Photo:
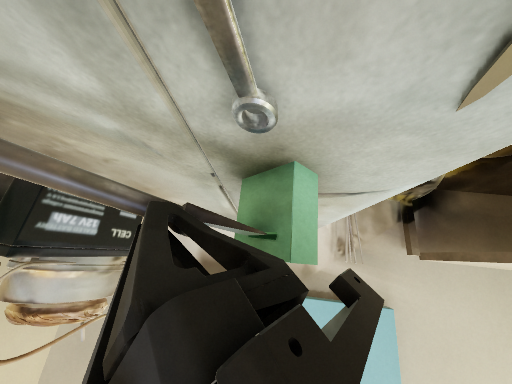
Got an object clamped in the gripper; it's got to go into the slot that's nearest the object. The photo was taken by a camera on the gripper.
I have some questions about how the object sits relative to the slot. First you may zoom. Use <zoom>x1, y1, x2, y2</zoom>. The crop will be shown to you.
<zoom>110, 100, 360, 350</zoom>
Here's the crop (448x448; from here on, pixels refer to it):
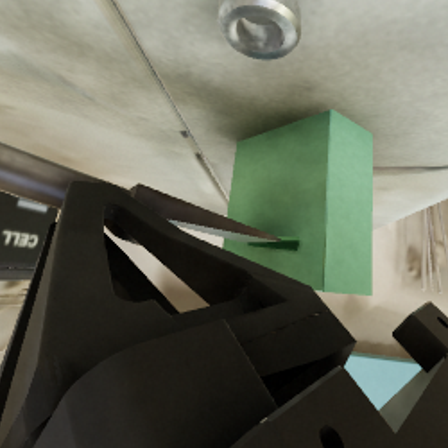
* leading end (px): [260, 241]
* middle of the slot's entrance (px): [271, 243]
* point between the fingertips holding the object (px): [81, 205]
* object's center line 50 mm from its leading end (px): [152, 206]
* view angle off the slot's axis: 48°
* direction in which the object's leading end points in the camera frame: [0.82, 0.37, 0.45]
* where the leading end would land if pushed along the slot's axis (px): [265, 242]
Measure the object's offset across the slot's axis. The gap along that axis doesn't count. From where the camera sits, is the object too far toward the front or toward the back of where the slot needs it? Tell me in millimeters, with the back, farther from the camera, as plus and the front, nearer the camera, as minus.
+3.9 mm
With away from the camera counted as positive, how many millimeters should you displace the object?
-3.9 mm
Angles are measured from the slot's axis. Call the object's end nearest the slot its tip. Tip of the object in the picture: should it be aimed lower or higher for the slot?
higher
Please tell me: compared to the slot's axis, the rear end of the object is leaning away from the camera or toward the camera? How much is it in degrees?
away, 9°
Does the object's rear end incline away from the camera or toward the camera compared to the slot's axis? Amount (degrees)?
away, 9°
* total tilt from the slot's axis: 11°
